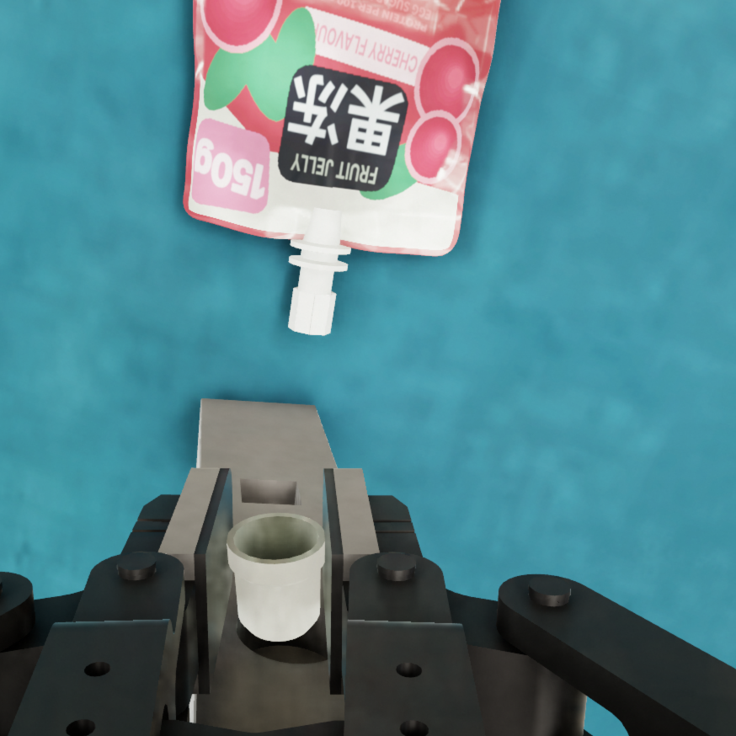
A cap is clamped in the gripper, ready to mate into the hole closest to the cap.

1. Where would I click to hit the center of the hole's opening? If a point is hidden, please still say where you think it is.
(292, 630)
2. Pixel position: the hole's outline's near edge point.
(289, 663)
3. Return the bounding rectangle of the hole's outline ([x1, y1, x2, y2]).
[236, 599, 348, 663]
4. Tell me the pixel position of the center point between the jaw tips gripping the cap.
(276, 535)
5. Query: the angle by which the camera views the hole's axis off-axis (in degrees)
58.3°
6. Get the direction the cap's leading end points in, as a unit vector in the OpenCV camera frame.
[0.02, 0.93, 0.37]
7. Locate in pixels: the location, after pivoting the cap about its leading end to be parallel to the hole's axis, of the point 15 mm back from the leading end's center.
(287, 543)
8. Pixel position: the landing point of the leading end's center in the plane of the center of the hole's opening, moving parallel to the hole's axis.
(277, 640)
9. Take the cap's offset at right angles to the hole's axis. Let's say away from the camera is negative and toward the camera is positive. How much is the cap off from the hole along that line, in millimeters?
+4 mm
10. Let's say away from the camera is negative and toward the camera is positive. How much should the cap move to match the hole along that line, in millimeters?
-4 mm
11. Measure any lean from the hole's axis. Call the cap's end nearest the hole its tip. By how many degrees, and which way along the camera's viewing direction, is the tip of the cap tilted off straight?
4.4° away from the camera
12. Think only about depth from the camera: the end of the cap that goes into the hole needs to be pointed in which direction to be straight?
Toward the camera
